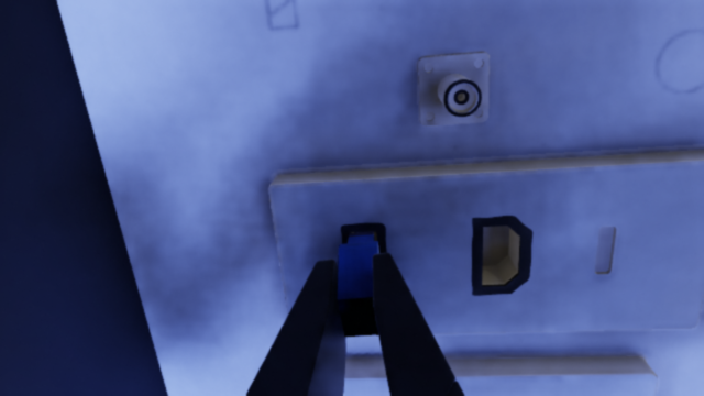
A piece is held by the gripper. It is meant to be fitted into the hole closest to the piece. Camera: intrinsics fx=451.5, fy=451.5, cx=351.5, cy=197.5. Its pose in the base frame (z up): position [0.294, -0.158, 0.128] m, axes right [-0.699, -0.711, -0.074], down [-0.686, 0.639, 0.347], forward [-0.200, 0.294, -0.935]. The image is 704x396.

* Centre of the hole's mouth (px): [365, 263]
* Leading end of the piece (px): [365, 262]
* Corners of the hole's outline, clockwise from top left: [349, 232], [376, 231], [381, 292], [355, 293]
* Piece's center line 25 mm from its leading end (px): [360, 315]
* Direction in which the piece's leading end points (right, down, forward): [0.07, -0.33, 0.94]
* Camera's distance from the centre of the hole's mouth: 12.8 cm
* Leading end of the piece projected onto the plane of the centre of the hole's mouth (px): [366, 257]

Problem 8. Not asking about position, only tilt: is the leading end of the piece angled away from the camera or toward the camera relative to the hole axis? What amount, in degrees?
Away, 1.0 degrees

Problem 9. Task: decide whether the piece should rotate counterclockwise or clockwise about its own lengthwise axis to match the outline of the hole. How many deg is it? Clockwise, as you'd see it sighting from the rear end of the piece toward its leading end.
Clockwise, 3.4 degrees

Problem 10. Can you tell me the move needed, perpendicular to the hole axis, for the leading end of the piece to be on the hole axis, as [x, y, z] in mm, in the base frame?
[-1.2, 1.5, 0.0]

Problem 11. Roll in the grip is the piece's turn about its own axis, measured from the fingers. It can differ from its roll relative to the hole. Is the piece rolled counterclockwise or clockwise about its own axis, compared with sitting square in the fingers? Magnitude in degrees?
Clockwise, 1.5 degrees

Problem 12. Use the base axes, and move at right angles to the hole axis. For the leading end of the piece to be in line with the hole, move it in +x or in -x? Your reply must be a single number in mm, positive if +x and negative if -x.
-1.2

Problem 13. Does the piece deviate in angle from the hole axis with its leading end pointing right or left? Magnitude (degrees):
0.0 degrees

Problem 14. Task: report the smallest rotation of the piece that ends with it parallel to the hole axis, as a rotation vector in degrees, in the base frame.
[-1, -1, 0]

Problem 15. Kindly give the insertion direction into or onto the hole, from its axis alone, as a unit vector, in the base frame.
[0.00, 0.00, -1.00]

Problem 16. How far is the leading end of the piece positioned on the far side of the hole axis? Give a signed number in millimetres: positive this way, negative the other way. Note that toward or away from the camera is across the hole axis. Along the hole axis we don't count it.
-1.9
